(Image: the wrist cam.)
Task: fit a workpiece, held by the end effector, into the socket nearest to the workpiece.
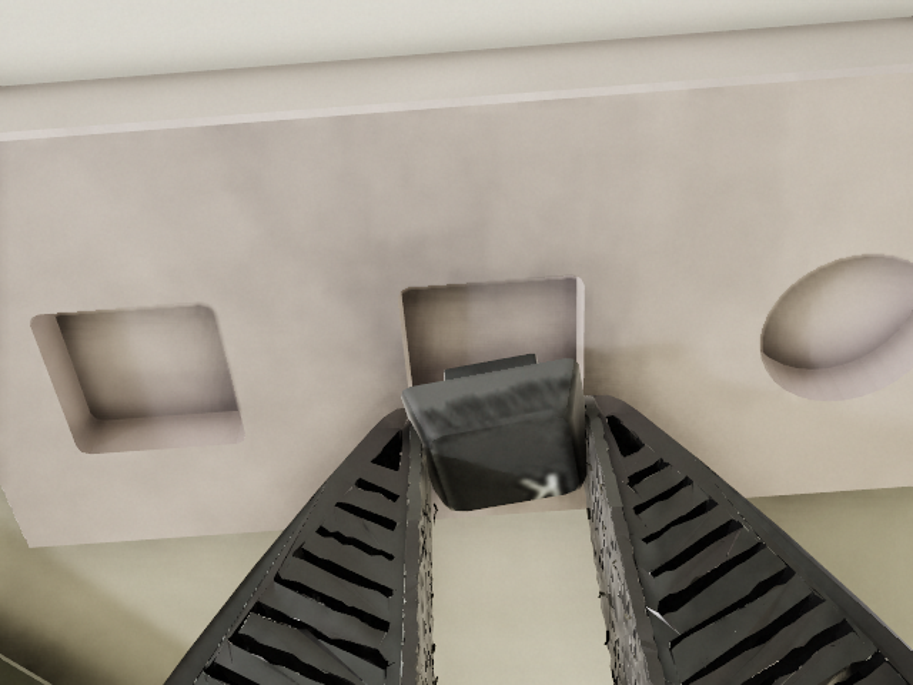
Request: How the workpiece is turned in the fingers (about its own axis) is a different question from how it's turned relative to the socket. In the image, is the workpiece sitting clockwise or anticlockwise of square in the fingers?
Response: anticlockwise

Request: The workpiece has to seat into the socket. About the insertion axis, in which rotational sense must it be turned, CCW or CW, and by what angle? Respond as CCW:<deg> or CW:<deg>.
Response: CW:8

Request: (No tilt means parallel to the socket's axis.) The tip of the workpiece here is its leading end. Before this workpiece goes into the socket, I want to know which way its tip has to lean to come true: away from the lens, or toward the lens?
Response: Away from the lens

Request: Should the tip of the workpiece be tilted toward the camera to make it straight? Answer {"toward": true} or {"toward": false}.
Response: {"toward": false}

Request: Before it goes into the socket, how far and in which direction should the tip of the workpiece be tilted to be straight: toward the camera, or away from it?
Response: 9° away from the camera

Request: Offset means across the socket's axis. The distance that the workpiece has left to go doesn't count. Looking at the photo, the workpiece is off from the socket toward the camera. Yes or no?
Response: No

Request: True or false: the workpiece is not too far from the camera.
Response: False
